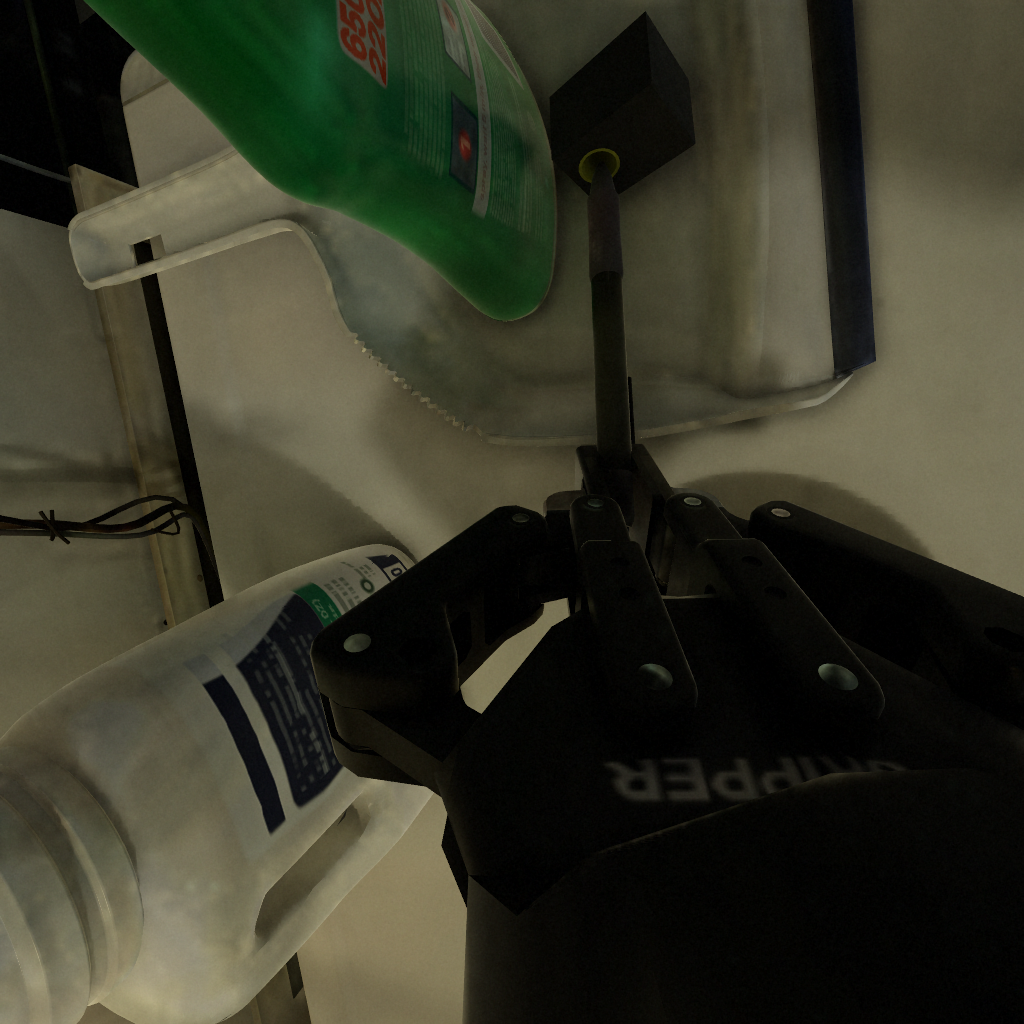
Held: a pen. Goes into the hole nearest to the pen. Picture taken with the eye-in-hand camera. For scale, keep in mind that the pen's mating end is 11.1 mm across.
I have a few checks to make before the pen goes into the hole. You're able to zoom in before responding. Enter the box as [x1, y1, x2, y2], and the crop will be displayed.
[520, 120, 690, 290]
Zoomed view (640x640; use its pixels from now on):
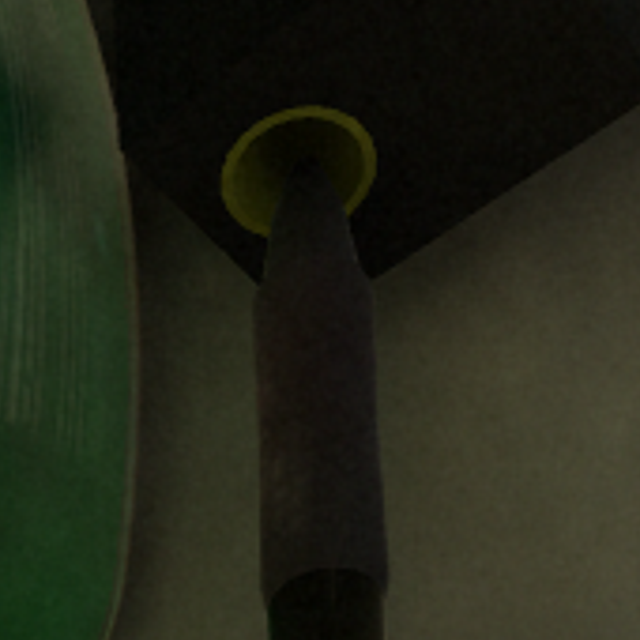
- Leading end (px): (305, 167)
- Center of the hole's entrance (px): (298, 174)
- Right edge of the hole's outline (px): (364, 162)
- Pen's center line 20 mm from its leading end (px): (313, 343)
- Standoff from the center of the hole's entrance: 2 mm
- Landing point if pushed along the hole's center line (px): (304, 151)

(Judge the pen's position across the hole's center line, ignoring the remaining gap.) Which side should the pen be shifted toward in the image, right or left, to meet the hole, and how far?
Left, 1 mm

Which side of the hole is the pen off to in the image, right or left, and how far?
Right, 1 mm

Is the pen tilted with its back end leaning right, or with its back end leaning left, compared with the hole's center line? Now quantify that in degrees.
1 degree left

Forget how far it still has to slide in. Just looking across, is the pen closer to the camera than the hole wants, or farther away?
closer

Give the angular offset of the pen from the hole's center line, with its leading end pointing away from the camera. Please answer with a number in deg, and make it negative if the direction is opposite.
2

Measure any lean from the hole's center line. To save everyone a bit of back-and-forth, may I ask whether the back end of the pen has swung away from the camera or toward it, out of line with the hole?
Toward
